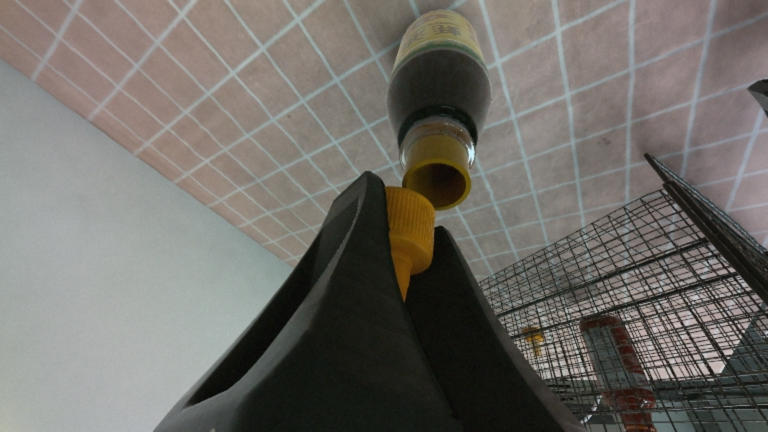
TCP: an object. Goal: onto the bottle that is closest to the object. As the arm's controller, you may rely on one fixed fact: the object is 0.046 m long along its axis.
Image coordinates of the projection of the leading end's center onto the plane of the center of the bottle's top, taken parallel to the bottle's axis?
(396, 201)
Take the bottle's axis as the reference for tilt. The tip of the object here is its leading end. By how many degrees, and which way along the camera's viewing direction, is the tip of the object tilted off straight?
6° toward the camera
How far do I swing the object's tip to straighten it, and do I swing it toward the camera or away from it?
6°, away from the camera
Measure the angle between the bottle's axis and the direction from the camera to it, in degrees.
41°
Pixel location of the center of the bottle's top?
(435, 187)
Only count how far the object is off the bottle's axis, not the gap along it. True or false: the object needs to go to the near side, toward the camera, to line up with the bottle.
True
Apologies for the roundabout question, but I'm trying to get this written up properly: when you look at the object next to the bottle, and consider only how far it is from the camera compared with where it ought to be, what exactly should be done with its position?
Move it closer to the camera
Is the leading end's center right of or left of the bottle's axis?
left
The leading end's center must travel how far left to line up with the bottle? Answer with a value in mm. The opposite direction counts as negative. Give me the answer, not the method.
-14.6
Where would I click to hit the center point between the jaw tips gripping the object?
(390, 219)
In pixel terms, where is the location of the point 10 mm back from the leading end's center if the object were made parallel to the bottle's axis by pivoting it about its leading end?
(391, 233)
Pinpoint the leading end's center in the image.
(394, 213)
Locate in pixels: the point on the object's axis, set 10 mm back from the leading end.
(391, 235)
